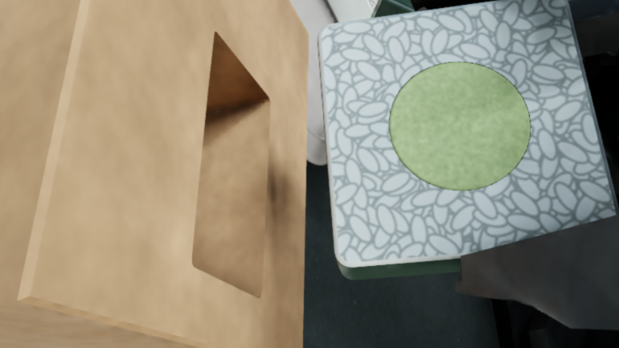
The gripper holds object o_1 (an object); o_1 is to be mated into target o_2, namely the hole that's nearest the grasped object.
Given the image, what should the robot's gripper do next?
Tilt the object's rear end 2 degrees up in the image and 14 degrees towards the camera, pivoting on its leading end. Roll it 9 degrees clockwise, as seen from its rear end. Shift the object 1.9 mm away from the camera. Then push it straight in.
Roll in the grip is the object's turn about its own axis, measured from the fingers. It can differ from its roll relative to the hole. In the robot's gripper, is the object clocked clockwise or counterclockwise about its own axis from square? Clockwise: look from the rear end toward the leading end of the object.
Counterclockwise
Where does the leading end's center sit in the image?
[329, 159]
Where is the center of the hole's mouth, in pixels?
[238, 167]
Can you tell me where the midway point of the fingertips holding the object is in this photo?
[448, 147]
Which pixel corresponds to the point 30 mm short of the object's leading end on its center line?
[525, 141]
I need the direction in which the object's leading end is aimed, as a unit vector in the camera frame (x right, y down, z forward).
[-0.99, 0.09, 0.13]
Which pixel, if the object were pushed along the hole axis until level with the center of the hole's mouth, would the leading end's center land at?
[234, 172]
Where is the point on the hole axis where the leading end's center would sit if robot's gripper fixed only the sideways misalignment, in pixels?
[331, 154]
